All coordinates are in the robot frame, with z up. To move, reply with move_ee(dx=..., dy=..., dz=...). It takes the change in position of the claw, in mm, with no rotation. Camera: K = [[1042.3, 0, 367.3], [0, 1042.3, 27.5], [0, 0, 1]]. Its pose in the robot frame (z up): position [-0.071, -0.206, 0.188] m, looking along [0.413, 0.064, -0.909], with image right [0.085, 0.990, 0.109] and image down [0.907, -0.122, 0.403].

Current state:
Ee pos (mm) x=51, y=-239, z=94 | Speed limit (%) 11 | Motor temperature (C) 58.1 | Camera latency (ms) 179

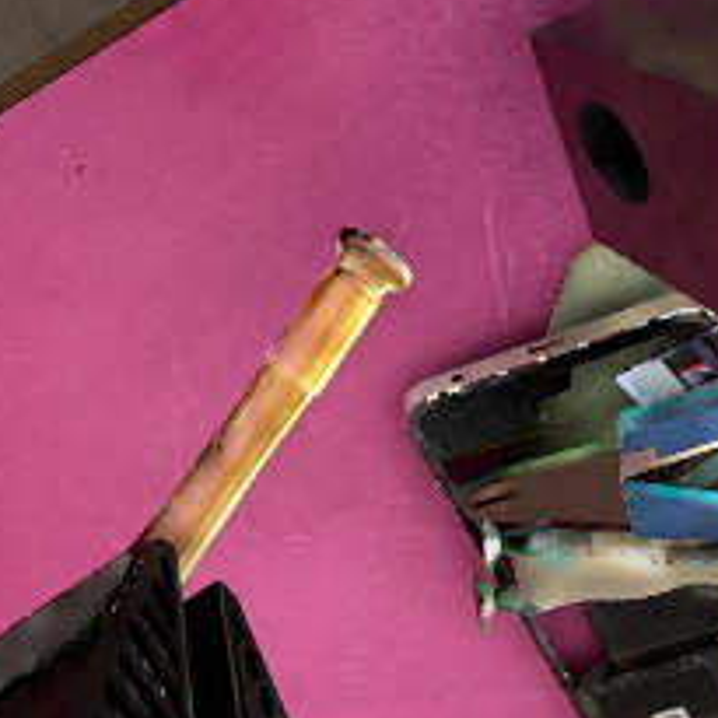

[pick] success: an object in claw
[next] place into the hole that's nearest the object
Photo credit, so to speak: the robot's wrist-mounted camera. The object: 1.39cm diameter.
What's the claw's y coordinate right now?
-239 mm
